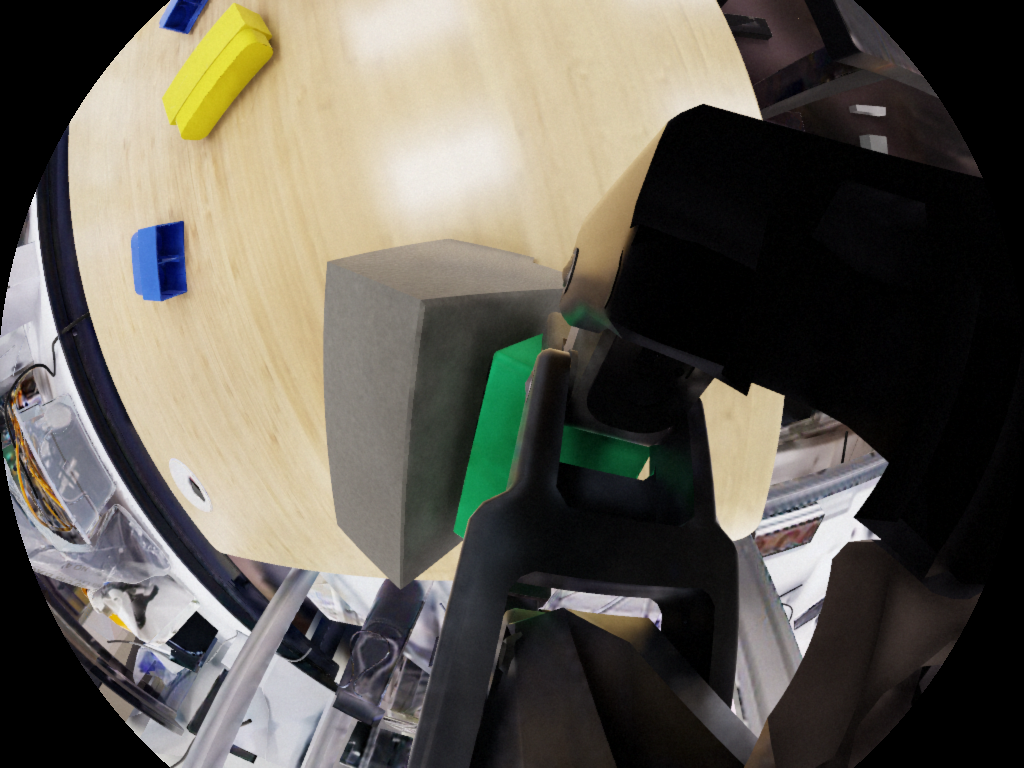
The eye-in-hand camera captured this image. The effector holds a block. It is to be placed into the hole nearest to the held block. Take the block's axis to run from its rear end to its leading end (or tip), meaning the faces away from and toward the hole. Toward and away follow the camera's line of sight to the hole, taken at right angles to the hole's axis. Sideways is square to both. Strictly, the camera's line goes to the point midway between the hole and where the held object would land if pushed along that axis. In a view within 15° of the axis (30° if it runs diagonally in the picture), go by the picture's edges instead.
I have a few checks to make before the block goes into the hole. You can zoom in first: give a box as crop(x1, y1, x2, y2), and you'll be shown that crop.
crop(200, 170, 680, 650)
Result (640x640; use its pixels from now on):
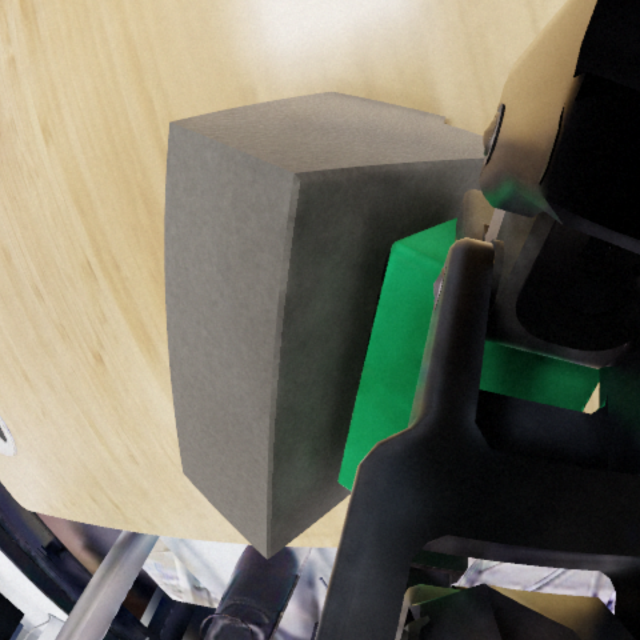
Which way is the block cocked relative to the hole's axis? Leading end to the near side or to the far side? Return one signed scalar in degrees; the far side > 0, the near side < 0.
-4
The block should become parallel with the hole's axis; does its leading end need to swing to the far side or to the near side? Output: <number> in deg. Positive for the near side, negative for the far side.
-4
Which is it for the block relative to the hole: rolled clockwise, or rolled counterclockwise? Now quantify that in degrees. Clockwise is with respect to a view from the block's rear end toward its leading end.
0°
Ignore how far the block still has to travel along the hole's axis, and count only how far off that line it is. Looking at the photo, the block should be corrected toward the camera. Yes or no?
No
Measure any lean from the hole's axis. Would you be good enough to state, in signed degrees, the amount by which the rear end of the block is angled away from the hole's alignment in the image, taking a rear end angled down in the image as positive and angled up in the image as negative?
-2°
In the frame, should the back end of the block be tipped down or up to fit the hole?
down
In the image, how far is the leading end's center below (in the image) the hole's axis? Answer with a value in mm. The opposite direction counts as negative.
-0.2
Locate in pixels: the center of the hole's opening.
(403, 360)
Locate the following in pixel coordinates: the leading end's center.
(398, 356)
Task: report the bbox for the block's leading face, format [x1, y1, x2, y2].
[336, 213, 467, 483]
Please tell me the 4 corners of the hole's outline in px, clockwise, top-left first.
(387, 252), (473, 224), (413, 422), (339, 482)
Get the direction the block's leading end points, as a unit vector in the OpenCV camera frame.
[-0.84, -0.41, 0.36]
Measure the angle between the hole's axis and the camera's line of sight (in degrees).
68°
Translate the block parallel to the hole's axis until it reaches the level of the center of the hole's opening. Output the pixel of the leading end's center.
(384, 347)
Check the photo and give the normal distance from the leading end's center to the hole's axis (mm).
13.7 mm
